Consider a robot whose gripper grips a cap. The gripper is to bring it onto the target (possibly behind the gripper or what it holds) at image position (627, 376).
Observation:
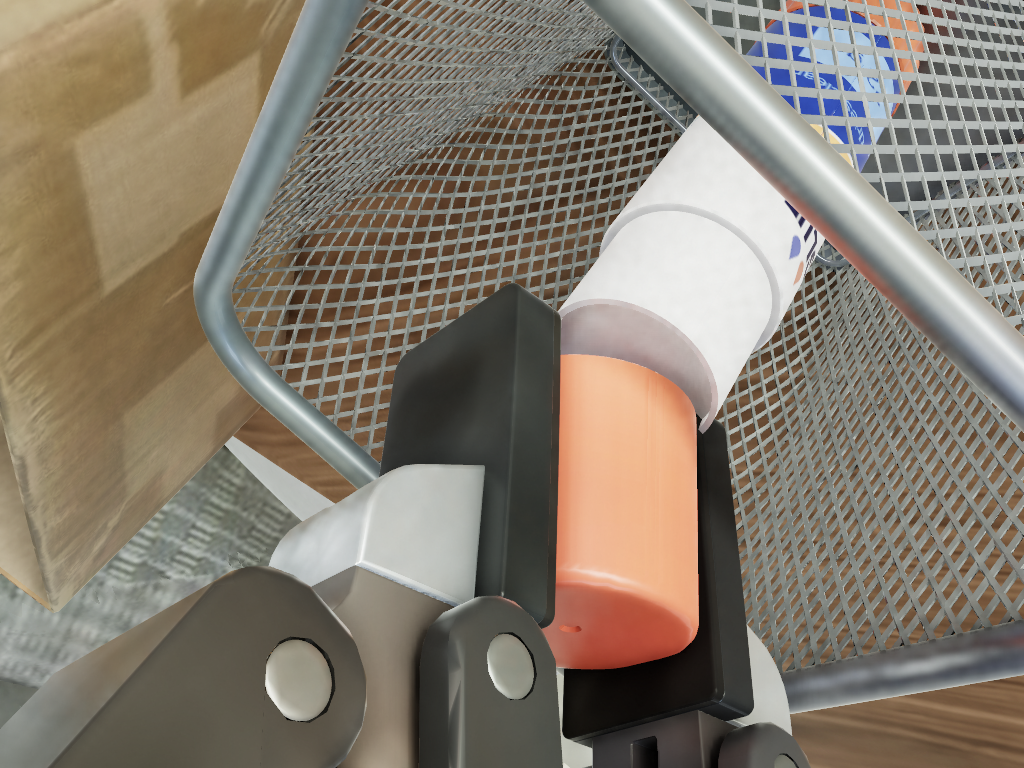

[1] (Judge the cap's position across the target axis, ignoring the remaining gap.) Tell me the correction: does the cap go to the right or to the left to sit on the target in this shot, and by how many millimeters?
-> To the right, 2 millimeters
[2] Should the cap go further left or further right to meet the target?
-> right
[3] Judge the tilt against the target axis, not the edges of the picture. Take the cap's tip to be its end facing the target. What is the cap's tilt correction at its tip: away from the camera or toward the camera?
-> The tip needs 2° away from the camera.
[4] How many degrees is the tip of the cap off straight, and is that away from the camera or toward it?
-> 2°, toward the camera
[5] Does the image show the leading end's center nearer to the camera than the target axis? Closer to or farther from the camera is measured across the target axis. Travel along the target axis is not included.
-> No
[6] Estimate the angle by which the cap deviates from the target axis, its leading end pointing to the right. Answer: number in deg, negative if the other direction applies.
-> -26
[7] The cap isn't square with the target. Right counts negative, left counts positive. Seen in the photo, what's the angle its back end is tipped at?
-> -26°
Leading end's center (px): (581, 419)
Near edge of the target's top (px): (666, 319)
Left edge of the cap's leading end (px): (472, 394)
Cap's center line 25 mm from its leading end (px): (570, 621)
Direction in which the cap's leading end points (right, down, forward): [0.09, -0.83, 0.56]
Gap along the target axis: 8 mm
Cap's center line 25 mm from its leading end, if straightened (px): (474, 576)
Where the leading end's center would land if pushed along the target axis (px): (609, 378)
